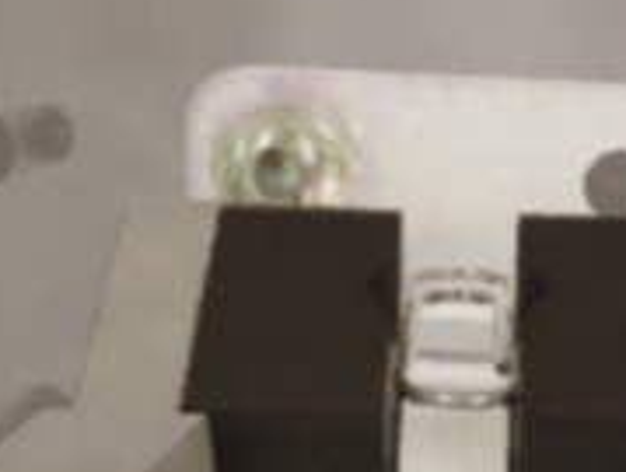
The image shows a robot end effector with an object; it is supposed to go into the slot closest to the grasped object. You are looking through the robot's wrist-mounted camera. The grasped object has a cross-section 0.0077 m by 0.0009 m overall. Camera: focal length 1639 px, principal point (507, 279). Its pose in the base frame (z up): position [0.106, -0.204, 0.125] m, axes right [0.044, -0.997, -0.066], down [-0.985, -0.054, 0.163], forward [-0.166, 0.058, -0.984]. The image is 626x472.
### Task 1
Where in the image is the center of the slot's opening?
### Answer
(435, 365)
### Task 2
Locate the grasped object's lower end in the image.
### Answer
(459, 273)
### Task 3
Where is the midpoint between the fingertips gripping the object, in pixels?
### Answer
(459, 279)
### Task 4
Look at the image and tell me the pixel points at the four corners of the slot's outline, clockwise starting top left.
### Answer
(367, 345), (504, 353), (503, 385), (366, 377)
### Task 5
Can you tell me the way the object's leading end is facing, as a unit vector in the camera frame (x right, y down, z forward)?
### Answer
[-0.02, -0.18, 0.98]
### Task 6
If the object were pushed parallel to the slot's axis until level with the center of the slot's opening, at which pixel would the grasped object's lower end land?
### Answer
(463, 265)
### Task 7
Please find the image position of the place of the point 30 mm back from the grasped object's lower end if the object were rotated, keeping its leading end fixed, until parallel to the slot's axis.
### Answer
(403, 367)
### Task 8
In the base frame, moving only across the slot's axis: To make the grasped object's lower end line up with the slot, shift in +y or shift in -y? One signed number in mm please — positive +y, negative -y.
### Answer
1.8
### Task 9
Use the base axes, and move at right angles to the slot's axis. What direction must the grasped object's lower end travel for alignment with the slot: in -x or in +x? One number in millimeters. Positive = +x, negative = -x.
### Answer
-7.3
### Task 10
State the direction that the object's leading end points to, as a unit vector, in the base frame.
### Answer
[0.02, 0.08, -1.00]
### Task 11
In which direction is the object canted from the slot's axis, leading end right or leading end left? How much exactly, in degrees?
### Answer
Left, 5°
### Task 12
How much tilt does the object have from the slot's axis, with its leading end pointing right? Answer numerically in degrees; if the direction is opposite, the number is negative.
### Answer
-5
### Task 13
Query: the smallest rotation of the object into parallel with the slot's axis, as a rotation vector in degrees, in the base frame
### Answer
[-5, 1, 0]
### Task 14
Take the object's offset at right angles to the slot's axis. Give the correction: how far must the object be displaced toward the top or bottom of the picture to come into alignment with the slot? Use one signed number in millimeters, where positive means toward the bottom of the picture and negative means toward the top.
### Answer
+7.2 mm
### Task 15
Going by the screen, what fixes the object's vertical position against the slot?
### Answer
Bring it lower
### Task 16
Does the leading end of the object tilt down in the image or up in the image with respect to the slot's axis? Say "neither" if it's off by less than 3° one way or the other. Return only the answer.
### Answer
neither
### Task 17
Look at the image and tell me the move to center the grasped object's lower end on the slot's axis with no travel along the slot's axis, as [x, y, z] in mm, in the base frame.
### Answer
[-7.3, 1.8, 0.0]
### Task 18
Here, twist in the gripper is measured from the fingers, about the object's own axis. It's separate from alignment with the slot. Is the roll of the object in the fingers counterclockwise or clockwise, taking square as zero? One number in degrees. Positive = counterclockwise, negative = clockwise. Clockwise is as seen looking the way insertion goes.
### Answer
1
